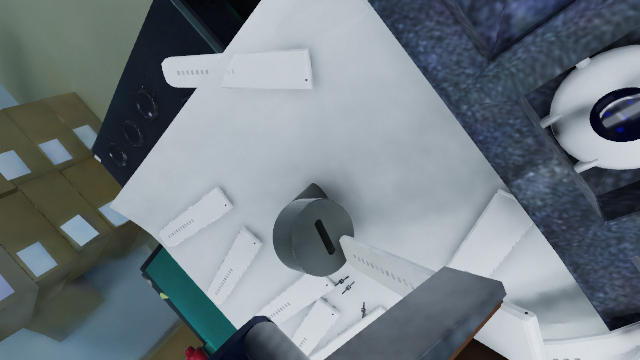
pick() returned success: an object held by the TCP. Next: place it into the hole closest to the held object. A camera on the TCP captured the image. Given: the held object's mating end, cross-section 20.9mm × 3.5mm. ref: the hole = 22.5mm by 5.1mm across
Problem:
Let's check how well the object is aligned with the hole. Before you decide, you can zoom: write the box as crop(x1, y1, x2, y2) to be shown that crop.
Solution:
crop(290, 140, 480, 330)
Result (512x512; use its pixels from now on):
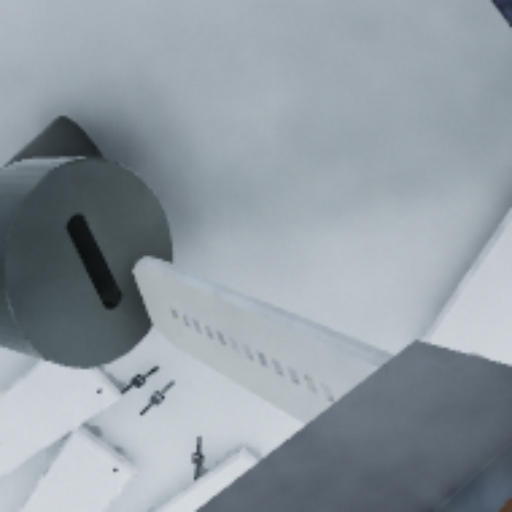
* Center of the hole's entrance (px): (94,262)
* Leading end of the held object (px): (144,291)
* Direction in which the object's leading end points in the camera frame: [-0.38, -0.05, 0.92]
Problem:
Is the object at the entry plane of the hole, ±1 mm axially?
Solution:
Yes
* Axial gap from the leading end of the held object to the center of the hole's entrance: 0.0008 m
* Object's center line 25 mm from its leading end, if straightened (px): (225,305)
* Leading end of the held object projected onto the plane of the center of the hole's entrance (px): (142,291)
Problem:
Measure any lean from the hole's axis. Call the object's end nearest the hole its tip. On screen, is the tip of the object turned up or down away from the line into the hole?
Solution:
up
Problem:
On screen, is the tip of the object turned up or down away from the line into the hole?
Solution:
up
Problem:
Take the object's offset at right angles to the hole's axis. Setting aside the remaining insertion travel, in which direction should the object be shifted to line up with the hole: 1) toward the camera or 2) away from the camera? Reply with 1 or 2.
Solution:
1
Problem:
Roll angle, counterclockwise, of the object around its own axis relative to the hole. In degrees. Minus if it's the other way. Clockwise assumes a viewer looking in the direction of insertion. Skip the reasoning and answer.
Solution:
-5
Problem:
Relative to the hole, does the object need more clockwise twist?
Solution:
No.
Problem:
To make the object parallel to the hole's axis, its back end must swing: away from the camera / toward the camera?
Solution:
Away
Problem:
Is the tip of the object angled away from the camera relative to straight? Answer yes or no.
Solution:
yes
